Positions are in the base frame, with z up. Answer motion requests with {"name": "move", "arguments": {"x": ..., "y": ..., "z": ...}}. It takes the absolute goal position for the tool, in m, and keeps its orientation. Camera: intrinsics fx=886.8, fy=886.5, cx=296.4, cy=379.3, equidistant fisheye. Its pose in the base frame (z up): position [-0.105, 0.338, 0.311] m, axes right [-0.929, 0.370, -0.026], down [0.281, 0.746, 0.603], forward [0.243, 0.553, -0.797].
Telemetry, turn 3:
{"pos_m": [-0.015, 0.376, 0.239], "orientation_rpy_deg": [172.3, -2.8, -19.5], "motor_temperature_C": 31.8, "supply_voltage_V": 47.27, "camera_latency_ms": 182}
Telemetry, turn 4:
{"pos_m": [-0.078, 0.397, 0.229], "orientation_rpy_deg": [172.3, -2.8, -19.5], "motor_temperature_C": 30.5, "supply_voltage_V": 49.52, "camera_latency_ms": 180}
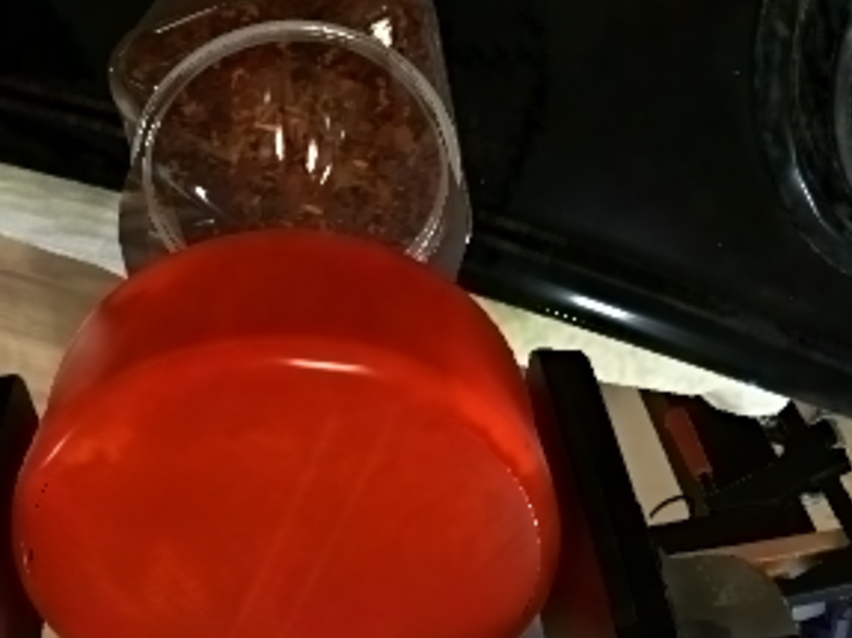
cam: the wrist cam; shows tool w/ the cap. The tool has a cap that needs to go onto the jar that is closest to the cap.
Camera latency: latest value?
180 ms
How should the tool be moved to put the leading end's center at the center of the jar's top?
{"name": "move", "arguments": {"x": -0.080, "y": 0.389, "z": 0.194}}
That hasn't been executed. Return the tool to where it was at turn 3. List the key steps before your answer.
Now at [-0.078, 0.397, 0.229]
Move by [0.063, -0.021, 0.010]
x: -0.078 + 0.063 = -0.015
y: 0.397 - 0.021 = 0.376
z: 0.229 + 0.010 = 0.239
Final answer: {"name": "move", "arguments": {"x": -0.015, "y": 0.376, "z": 0.239}}
